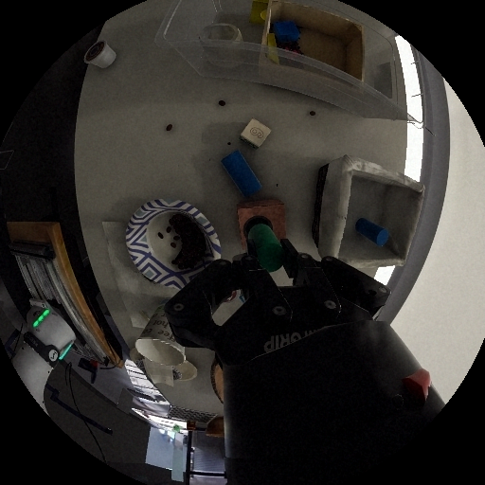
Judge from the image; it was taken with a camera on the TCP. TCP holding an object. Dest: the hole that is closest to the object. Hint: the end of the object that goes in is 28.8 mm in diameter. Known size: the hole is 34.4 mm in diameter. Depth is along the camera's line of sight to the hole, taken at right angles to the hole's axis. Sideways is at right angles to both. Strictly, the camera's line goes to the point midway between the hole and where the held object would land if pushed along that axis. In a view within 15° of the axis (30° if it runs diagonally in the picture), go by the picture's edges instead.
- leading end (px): (260, 235)
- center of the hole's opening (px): (258, 230)
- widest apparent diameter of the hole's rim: 25 px
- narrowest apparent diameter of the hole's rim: 23 px
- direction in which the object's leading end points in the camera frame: [-0.05, -0.38, 0.92]
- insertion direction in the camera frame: [-0.05, -0.40, 0.91]
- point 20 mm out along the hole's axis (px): (260, 235)
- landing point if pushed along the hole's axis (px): (256, 226)
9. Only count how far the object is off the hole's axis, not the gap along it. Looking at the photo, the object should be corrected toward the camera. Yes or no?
No
